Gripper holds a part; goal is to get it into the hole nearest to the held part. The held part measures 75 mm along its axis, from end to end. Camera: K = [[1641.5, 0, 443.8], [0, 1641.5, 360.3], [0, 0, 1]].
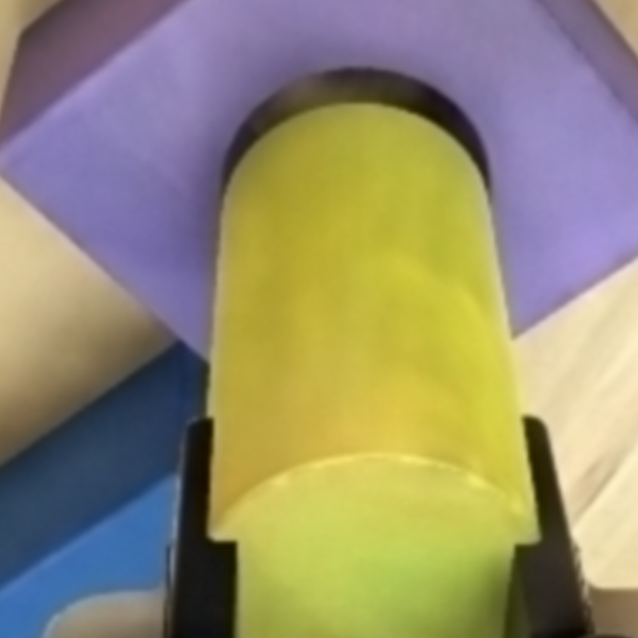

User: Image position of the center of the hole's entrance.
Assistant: (356, 189)

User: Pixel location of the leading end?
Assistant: (355, 218)

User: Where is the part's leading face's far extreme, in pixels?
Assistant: (363, 324)

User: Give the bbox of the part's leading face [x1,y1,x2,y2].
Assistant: [222, 100, 488, 324]

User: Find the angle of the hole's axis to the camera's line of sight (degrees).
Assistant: 32°

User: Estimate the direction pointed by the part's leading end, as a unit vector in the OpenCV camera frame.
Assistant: [-0.07, -0.61, 0.79]

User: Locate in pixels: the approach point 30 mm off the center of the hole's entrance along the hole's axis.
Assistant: (365, 309)

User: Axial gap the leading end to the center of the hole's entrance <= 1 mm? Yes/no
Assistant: No

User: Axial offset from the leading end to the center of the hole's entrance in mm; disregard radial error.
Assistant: 5.0 mm

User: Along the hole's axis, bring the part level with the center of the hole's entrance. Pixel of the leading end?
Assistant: (354, 199)

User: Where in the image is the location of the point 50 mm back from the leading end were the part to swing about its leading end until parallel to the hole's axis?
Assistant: (371, 442)

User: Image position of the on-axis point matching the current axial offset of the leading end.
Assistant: (357, 207)

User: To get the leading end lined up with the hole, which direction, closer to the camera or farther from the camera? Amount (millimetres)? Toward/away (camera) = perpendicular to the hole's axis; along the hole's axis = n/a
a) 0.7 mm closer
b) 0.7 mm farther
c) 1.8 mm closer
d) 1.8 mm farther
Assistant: c

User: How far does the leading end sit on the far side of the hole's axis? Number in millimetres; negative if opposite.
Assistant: 1.8
